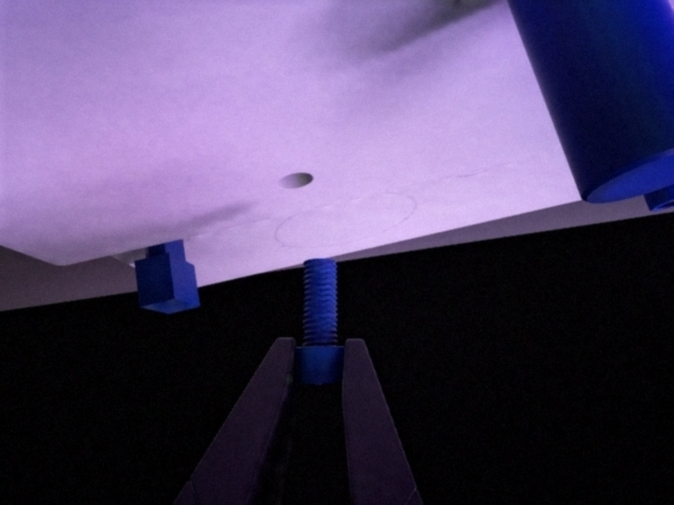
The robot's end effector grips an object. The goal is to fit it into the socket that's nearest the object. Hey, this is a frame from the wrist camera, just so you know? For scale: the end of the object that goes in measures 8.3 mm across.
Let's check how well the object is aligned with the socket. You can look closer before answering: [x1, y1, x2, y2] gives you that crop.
[170, 150, 460, 440]
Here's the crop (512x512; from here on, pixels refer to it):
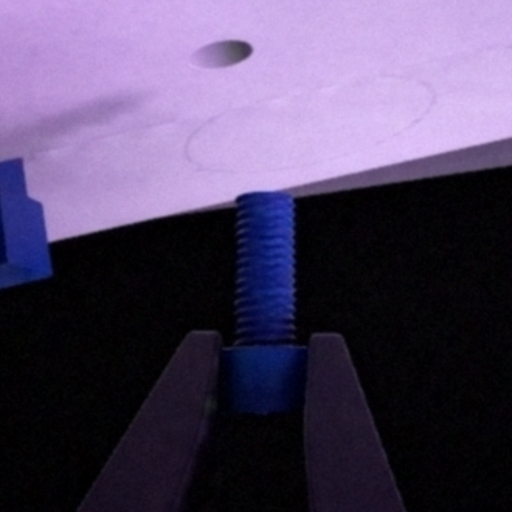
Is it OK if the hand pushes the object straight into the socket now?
No. Swing the object's tail end 11.1° to the right, pivoting on its leading end. Move the object 2 mm to the left. Then guide it straight in.
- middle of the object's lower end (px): [264, 198]
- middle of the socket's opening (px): [220, 56]
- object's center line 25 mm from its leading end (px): [267, 387]
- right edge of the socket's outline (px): [252, 49]
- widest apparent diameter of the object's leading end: 60 px
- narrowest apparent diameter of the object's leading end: 14 px
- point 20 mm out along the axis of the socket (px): [249, 188]
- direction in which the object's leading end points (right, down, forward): [-0.02, -0.97, 0.26]
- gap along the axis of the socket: 22 mm
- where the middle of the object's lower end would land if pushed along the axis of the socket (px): [233, 54]
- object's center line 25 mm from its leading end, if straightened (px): [304, 382]
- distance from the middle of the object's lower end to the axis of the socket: 2 mm
